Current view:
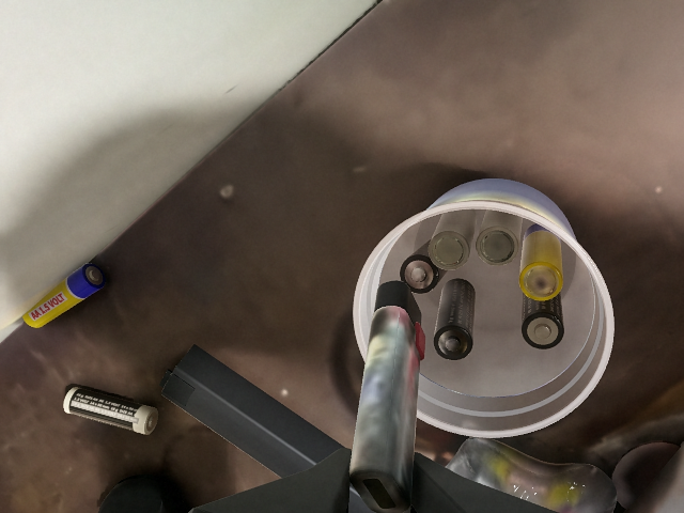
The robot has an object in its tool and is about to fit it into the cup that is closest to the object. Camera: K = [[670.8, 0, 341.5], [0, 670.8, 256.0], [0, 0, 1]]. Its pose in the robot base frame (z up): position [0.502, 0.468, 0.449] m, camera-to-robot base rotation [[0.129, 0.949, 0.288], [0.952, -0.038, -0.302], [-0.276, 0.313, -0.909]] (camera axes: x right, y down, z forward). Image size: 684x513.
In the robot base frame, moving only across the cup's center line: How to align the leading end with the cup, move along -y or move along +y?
+y

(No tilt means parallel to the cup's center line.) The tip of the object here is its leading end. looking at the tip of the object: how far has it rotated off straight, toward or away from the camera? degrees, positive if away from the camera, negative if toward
-18°

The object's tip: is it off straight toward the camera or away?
Toward, by 18°.

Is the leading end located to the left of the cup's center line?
yes

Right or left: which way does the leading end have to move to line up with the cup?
right

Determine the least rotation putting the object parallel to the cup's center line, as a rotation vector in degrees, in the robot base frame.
[4, -21, 0]

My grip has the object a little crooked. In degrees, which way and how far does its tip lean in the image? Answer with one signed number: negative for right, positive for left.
12°

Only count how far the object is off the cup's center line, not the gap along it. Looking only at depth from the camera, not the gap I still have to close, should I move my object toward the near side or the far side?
Toward the far side.

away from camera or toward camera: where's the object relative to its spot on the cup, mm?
toward camera, 15 mm

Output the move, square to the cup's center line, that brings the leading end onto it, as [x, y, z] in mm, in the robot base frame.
[22.9, 15.4, 0.0]

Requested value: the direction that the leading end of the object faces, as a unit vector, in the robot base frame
[-0.36, -0.08, -0.93]
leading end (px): (399, 301)
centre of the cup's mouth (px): (476, 326)
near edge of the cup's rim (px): (518, 216)
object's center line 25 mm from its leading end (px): (392, 373)
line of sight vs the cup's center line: 25 deg
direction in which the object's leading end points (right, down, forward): [0.14, -0.63, 0.76]
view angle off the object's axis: 43 deg
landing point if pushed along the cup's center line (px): (421, 260)
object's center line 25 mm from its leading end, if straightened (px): (378, 341)
